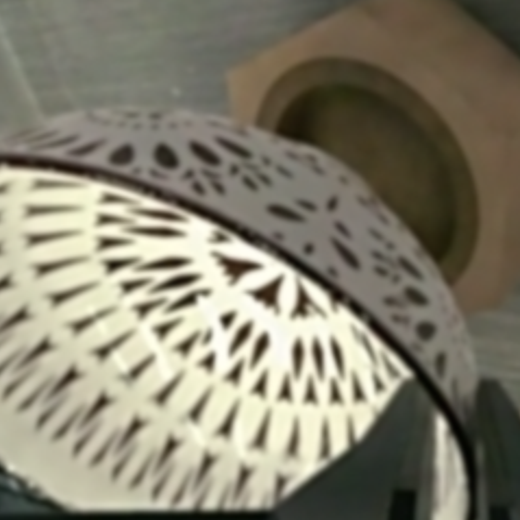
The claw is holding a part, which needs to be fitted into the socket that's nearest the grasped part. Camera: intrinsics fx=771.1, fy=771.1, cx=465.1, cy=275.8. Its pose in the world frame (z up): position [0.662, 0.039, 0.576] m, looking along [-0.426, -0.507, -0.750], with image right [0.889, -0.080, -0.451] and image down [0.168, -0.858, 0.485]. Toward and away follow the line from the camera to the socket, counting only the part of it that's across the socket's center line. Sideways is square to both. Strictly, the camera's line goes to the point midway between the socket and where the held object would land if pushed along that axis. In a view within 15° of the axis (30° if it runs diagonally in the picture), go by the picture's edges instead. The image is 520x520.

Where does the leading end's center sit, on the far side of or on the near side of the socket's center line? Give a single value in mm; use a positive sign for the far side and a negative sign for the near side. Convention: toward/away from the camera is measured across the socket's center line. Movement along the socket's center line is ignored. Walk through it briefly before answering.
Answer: Leading end at (300, 224), socket at (359, 190)
Gap along the axis ≈ 19.3 mm
Pushed straight in, it lands at (347, 191)
Its miss has a component of 10.5 px to the far side
Scale that way ≈ 2.88 px/mm
Offset = 10.5 / 2.88 = 3.6 mm
Answer: 3.6

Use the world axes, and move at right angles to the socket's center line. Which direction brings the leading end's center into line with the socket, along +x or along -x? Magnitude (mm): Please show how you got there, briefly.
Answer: Move toward the bottom of the picture ≈ 1.7 mm, along [0.57, -0.82, 0.00]
Move to the far side ≈ -3.6 mm, along [-0.82, -0.57, 0.00]
x: 1.7 × 0.57 + -3.6 × -0.82 = 3.9 mm
Answer: +x, 3.9 mm

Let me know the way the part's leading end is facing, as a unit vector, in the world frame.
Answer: [-0.19, 0.19, -0.96]

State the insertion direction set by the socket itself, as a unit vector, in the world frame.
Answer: [0.00, 0.00, -1.00]

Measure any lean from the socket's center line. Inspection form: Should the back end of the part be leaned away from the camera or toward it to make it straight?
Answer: The back end should be leaned 3° away from the camera.

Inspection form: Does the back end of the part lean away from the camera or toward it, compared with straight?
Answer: The back end leans 3° toward the camera.

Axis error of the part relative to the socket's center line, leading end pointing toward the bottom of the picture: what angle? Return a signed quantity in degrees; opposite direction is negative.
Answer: -15
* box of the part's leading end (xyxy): [205, 136, 397, 298]
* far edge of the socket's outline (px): (300, 232)
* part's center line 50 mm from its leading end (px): (195, 385)
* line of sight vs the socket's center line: 43°
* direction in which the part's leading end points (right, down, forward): [0.25, -0.66, 0.71]
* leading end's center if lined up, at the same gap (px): (313, 223)
